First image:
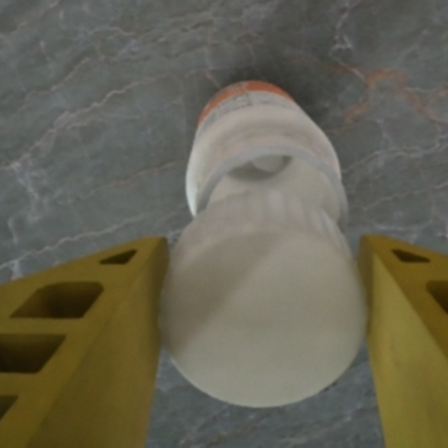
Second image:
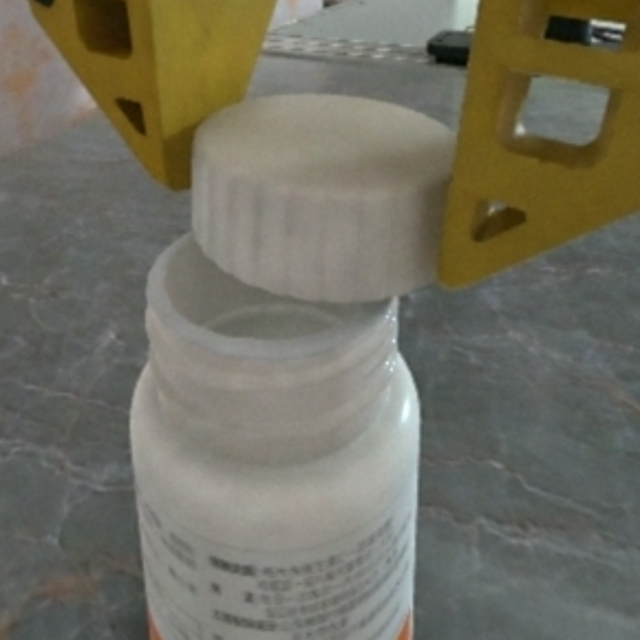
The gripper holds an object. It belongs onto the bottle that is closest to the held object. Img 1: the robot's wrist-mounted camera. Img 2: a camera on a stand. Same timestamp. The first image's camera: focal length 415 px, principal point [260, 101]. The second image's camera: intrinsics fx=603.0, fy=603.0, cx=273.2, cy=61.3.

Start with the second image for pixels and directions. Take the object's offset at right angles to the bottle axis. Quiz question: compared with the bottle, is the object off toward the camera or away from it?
Away from it

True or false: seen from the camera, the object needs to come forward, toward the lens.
True

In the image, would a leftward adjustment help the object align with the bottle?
Yes

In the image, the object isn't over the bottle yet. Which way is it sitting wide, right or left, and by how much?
Right, 8.2 mm

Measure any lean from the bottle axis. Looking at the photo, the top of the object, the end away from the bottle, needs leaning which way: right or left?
left
